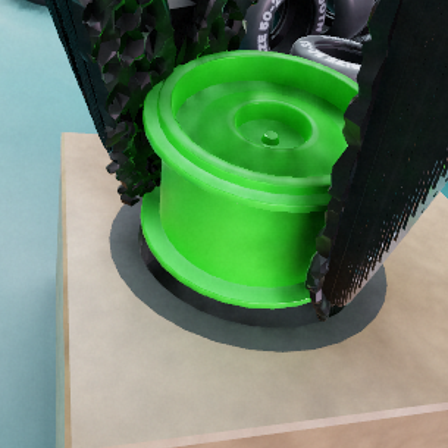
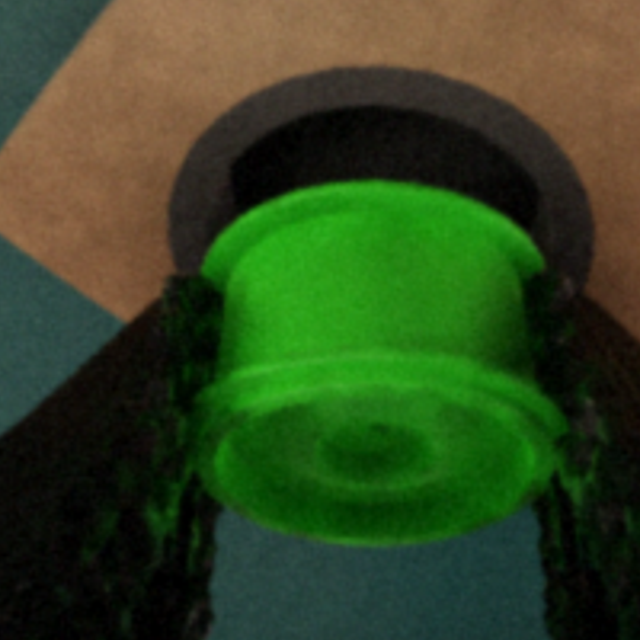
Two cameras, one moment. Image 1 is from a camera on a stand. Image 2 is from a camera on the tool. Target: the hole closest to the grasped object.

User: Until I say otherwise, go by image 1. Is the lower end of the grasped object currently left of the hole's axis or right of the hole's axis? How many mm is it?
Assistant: left, 0.7 mm
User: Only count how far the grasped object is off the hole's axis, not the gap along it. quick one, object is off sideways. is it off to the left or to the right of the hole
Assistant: to the left
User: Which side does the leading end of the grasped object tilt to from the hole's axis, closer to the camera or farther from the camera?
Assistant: farther
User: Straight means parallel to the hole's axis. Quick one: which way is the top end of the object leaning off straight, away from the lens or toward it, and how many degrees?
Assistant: Toward the lens, 11°
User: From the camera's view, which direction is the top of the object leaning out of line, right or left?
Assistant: Left
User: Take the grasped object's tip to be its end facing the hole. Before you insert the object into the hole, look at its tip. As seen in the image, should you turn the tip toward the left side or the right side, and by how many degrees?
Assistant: The left side, 2 degrees
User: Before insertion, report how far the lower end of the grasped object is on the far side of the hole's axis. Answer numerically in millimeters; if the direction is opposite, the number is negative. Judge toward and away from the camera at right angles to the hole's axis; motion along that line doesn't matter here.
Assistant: -0.7
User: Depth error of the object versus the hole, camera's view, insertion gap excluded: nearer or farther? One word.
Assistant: nearer
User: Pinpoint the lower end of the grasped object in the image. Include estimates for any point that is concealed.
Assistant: (253, 224)
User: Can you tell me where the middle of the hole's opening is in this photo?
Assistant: (252, 245)
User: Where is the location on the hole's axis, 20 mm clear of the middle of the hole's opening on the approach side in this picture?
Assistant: (279, 135)
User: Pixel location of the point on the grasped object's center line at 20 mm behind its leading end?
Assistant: (274, 119)
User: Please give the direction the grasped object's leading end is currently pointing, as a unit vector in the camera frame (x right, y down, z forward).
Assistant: [-0.15, 0.74, 0.65]
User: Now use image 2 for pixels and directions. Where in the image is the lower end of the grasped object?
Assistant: (373, 288)
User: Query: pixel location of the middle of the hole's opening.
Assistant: (378, 254)
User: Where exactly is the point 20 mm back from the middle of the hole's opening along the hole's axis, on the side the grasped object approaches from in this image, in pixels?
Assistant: (367, 393)
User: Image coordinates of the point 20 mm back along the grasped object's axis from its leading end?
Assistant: (375, 460)
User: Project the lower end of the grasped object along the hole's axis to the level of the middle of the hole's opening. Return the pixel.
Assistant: (376, 261)
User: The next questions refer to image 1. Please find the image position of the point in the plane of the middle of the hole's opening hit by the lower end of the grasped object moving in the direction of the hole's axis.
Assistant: (247, 246)
